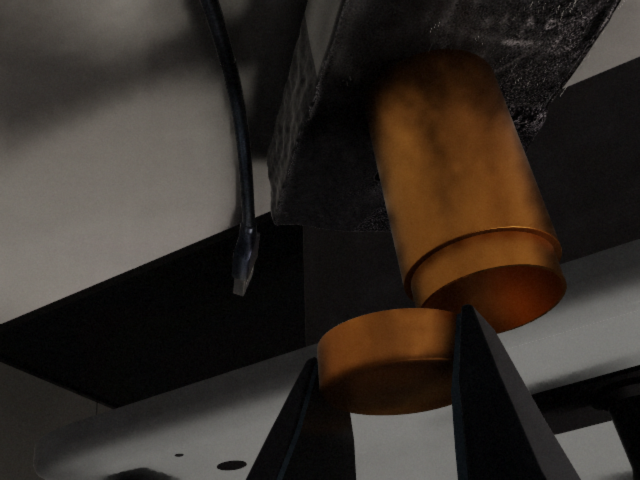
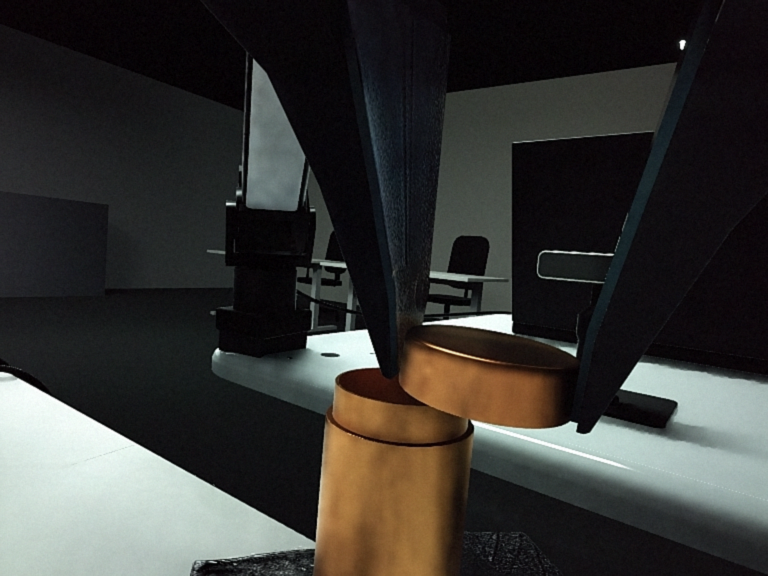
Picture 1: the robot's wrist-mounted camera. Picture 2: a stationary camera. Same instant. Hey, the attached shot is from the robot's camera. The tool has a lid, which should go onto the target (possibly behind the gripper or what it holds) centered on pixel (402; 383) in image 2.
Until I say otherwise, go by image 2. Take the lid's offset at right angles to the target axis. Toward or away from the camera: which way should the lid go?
Away from the camera
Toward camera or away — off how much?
12.1 mm toward the camera.
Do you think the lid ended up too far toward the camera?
Yes
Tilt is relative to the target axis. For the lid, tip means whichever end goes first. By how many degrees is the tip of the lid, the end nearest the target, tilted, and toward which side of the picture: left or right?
3.9° to the left
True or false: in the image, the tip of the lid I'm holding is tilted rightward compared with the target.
False
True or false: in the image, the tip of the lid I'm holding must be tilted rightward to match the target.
True
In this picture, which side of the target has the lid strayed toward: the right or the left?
It has strayed toward the right.
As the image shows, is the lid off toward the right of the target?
Yes
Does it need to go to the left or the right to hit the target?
left
